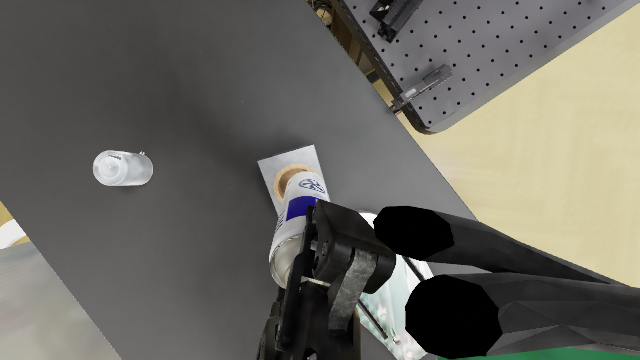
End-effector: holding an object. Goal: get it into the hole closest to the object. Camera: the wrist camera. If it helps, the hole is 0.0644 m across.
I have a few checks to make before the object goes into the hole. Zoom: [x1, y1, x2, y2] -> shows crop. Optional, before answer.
[260, 120, 370, 230]
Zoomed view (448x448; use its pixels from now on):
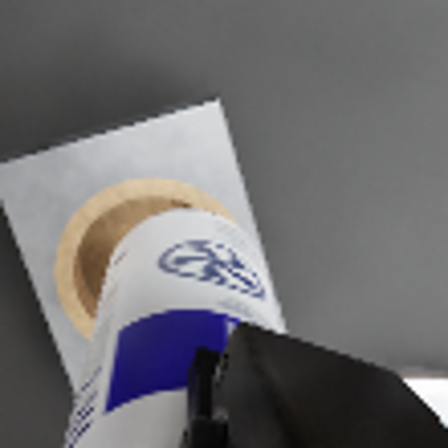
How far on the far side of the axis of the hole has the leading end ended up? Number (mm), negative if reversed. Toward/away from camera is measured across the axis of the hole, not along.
-5
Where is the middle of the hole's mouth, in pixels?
(154, 274)
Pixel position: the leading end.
(187, 281)
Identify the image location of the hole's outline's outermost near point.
(159, 196)
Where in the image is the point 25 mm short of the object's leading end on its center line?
(187, 307)
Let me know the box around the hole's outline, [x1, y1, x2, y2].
[73, 196, 233, 347]
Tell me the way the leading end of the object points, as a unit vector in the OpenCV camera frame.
[-0.07, -0.32, 0.95]
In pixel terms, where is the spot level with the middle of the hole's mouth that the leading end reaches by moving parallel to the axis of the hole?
(187, 265)
